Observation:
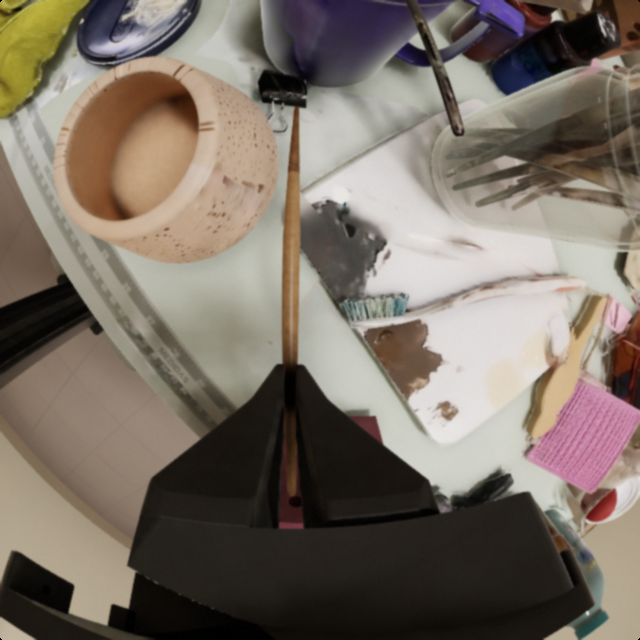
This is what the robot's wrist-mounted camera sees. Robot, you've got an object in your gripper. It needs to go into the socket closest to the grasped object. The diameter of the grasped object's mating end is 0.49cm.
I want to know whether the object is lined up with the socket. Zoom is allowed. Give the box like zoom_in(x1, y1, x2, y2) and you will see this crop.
zoom_in(230, 430, 330, 530)
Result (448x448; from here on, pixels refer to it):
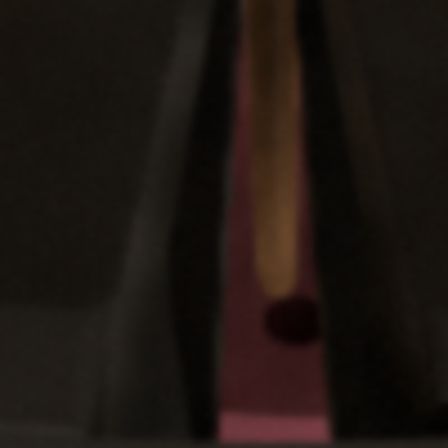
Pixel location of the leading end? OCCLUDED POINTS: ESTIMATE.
(277, 290)
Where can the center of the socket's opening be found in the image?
(296, 320)
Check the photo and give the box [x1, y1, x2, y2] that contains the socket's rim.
[262, 296, 329, 346]
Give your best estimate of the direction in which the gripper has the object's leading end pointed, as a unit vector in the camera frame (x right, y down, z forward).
[-0.02, 0.99, 0.13]
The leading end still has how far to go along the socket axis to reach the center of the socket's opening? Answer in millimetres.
5.1 mm
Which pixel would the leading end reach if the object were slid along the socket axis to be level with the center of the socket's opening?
(279, 320)
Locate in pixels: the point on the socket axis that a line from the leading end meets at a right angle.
(295, 290)
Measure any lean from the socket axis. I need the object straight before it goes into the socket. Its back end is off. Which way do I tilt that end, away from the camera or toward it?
Toward the camera.
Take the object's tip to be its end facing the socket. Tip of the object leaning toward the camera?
Yes
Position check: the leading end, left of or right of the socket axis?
Left
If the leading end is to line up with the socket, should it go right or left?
Right
